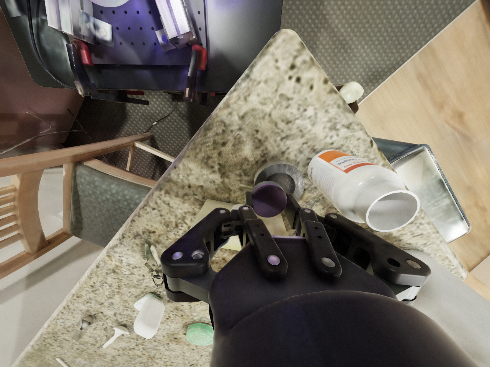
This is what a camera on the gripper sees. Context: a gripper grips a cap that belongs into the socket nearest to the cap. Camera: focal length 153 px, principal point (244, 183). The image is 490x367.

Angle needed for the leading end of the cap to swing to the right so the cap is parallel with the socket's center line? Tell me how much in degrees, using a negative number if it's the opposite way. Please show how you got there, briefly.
Leading end at (266, 196)
10 mm back along its center line: (268, 201)
If it were straight, that would be at (267, 201)
The difference has a component of 0.6 px to the right
At about 0.93 px/mm, that's 0.6 / 0.93 = 0.6 mm
Its back end leans asin(0.6 / 10) = 3° that way, so its leading end points to the left
=> 3
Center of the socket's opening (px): (279, 187)
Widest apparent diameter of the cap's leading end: 35 px
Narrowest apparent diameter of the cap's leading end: 30 px
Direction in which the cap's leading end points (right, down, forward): [-0.03, -0.38, 0.93]
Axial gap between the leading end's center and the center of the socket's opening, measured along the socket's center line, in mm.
Unclear from this far: probably 12 to 34 mm. A closer look would settle it.
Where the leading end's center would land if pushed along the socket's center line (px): (265, 187)
